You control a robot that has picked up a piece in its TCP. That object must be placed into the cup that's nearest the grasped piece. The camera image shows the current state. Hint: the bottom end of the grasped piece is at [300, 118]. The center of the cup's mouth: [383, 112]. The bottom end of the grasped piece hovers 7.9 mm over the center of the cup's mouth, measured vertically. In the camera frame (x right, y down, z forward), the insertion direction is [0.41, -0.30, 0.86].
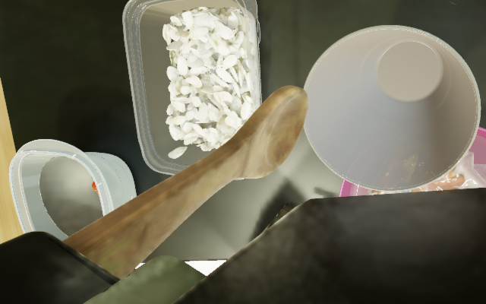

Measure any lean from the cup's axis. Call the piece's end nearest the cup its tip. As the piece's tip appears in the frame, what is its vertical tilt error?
Tip tilted down

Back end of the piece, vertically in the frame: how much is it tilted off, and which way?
3°, up

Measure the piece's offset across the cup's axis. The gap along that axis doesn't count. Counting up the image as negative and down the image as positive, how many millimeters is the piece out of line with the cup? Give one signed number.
+6.4 mm

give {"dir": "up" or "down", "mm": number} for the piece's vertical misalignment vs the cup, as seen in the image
{"dir": "down", "mm": 6.4}

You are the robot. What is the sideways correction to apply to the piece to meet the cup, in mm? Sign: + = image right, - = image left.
+46.9 mm

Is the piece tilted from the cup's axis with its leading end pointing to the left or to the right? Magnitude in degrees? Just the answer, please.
Left, 3°

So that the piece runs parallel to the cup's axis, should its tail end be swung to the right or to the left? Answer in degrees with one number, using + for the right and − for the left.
-3
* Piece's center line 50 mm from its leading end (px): [277, 137]
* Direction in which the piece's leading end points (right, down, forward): [0.35, -0.26, 0.90]
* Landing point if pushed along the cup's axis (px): [304, 115]
